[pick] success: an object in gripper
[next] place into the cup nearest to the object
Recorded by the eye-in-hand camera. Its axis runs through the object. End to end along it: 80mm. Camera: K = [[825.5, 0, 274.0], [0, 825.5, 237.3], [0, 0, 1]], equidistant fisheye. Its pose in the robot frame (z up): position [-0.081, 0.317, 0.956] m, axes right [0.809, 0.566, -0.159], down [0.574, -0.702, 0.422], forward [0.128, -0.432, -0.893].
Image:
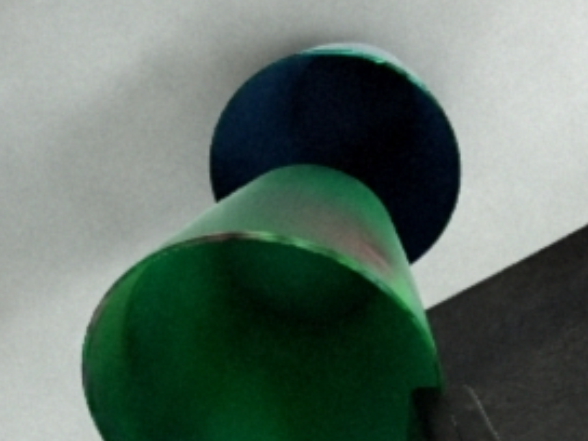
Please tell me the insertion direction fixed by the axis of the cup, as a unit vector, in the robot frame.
[0.00, 0.00, -1.00]

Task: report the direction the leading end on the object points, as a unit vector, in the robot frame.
[0.01, -0.01, -1.00]

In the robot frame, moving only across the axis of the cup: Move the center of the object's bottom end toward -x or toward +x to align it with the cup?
-x

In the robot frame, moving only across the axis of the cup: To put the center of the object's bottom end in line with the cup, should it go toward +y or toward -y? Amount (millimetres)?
15.6 mm +y

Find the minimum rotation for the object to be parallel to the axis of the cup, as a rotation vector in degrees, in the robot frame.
[0, 1, 0]

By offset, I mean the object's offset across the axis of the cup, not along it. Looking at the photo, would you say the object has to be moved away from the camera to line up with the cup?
No

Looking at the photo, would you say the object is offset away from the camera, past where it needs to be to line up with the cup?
Yes

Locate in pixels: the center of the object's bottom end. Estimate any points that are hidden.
[308, 247]

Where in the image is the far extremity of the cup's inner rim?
[304, 279]

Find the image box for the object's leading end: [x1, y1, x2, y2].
[222, 163, 397, 323]

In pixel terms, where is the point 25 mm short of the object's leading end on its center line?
[297, 286]

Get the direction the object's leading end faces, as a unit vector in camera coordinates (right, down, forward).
[0.16, -0.41, 0.90]

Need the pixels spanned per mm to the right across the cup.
3.2

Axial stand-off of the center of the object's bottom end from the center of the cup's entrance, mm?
20.3 mm

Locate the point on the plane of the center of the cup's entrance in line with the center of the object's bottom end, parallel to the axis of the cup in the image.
[316, 219]
